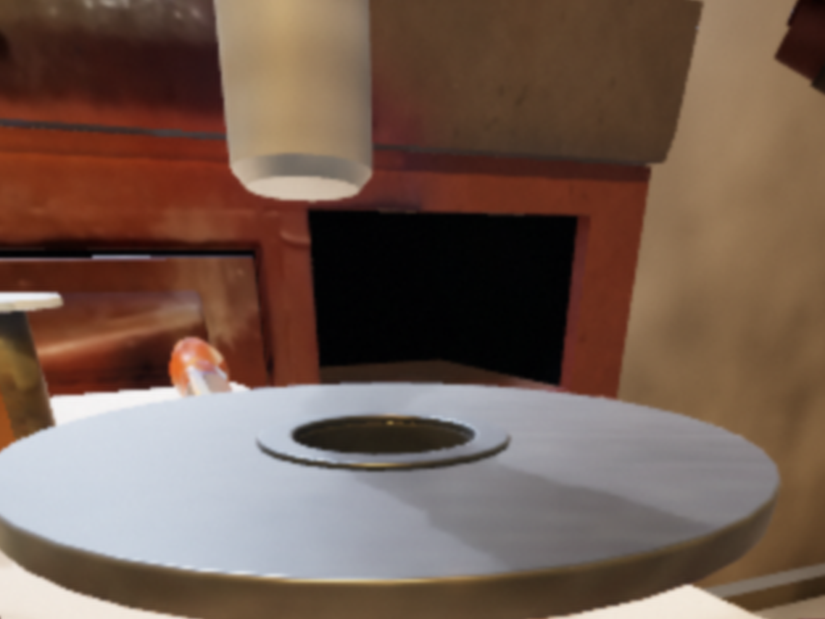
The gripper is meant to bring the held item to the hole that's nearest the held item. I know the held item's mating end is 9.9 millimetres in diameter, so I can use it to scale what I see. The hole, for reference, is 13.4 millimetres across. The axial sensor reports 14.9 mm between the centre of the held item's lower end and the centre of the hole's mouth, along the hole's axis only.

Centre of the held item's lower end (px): [303, 189]
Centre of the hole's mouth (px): [383, 432]
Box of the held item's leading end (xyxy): [232, 172, 372, 203]
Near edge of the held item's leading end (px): [299, 172]
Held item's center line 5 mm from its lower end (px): [298, 98]
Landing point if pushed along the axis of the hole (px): [318, 413]
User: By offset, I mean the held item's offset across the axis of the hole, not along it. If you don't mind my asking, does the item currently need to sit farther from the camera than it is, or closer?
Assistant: closer
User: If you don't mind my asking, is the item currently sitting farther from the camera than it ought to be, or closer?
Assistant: farther
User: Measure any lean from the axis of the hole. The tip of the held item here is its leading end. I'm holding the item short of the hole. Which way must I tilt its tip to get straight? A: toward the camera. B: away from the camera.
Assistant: B
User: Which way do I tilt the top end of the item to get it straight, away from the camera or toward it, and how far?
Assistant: Toward the camera, 6.6 degrees
